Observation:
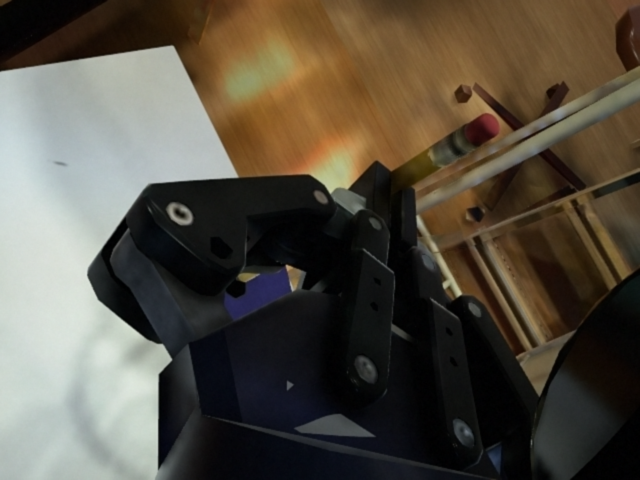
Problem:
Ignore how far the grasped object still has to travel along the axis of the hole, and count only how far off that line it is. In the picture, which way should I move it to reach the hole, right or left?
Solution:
right
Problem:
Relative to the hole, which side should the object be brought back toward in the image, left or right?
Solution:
Right
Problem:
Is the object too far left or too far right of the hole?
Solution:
left
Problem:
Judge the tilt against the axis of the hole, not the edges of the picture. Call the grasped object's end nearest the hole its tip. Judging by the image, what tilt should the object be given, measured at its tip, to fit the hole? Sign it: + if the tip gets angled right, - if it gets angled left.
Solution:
2°
